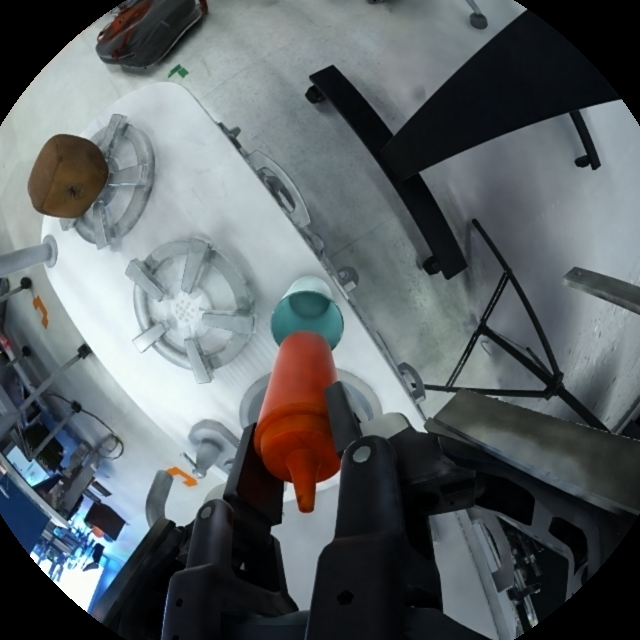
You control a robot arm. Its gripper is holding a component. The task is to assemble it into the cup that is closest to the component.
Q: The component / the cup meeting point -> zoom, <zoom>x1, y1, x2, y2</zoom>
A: <zoom>190, 260, 510, 580</zoom>
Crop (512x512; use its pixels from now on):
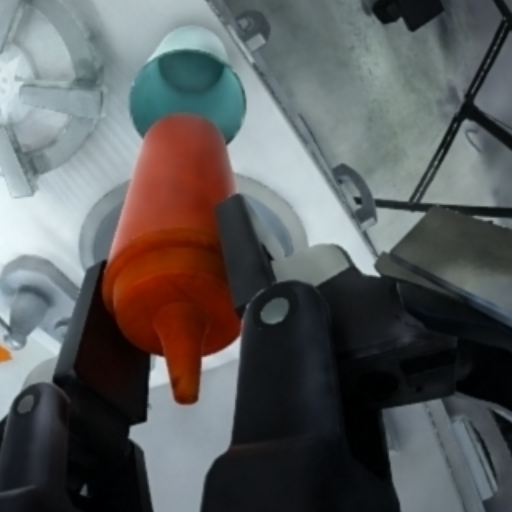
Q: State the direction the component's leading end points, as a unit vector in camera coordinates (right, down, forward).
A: [-0.05, -0.25, 0.97]
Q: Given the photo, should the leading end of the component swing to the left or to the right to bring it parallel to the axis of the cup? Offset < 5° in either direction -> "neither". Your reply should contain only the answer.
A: neither
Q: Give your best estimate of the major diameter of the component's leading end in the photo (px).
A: 85
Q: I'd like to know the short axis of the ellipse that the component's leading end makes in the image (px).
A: 78
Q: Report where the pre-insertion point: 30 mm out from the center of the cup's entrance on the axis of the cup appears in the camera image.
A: (183, 141)
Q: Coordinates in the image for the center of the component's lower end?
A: (184, 152)
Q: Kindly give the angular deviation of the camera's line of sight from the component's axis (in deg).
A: 22.4
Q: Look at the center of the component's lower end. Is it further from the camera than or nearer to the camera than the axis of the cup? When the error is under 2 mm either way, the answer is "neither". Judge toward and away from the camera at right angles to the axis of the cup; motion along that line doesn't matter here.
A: further
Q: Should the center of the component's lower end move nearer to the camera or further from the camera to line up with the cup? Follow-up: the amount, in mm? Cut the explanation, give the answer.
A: 17.0 mm nearer
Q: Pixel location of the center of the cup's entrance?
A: (186, 107)
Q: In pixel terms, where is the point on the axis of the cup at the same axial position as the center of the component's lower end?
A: (186, 113)
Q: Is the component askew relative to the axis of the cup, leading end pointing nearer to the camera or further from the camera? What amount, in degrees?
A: 6.1° further
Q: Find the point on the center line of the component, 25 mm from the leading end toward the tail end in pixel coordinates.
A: (183, 180)
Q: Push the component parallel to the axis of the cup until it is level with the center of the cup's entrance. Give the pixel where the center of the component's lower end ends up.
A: (184, 145)
